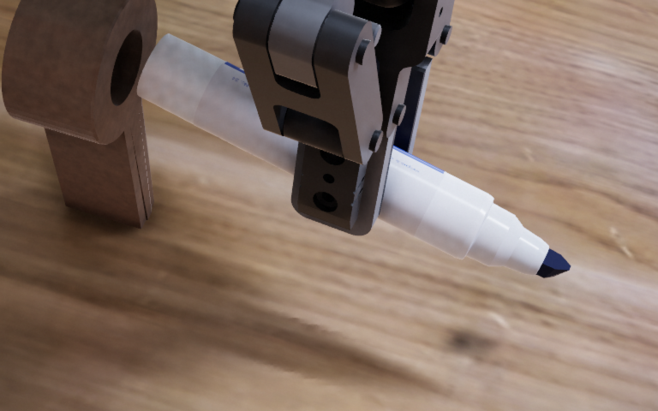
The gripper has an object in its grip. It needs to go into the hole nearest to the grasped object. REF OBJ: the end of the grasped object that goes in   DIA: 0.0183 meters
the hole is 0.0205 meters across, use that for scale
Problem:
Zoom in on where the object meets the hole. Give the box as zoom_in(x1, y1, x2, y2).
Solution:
zoom_in(70, 0, 340, 270)
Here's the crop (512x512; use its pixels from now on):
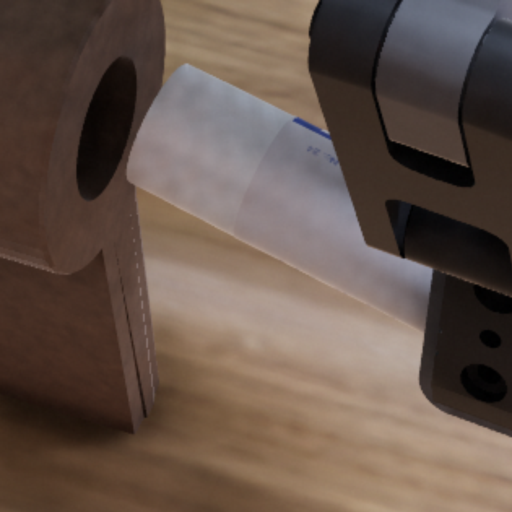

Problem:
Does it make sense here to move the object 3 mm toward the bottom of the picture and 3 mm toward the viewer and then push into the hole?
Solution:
Not yet. Swing the object's tail end 11° toward the top of the picture and 5° toward the viewer, pivoting on its leading end. Then make that move, and slide it straight in.
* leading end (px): (157, 122)
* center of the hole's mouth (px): (107, 128)
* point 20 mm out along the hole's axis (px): (243, 167)
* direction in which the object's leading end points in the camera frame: [-0.89, -0.45, 0.07]
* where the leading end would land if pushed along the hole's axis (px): (117, 111)
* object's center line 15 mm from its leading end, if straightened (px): (259, 151)
